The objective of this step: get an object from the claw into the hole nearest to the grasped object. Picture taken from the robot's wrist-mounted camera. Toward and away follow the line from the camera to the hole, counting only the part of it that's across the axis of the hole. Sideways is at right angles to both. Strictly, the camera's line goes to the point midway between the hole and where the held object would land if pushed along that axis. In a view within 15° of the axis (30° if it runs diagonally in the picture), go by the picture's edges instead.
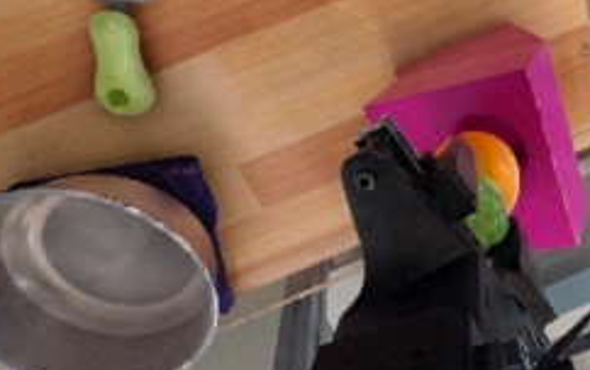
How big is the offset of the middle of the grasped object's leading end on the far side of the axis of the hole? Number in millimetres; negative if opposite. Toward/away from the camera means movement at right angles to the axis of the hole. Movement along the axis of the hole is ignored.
0
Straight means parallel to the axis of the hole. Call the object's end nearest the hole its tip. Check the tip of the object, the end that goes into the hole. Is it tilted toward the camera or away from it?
Away from it
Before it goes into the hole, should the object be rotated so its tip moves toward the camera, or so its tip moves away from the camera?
It should be rotated so its tip moves toward the camera.
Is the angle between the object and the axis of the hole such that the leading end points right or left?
left
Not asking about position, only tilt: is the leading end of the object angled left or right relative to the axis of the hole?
left
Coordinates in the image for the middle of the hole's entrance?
(486, 154)
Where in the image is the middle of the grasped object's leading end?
(475, 170)
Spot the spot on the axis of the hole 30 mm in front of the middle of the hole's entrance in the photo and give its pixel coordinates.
(465, 188)
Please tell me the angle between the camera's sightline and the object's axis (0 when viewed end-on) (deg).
26°
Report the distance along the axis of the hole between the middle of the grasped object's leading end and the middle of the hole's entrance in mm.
15 mm
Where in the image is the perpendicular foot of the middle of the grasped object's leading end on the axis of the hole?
(476, 170)
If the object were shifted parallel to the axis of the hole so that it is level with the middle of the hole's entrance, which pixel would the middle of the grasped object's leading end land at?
(484, 154)
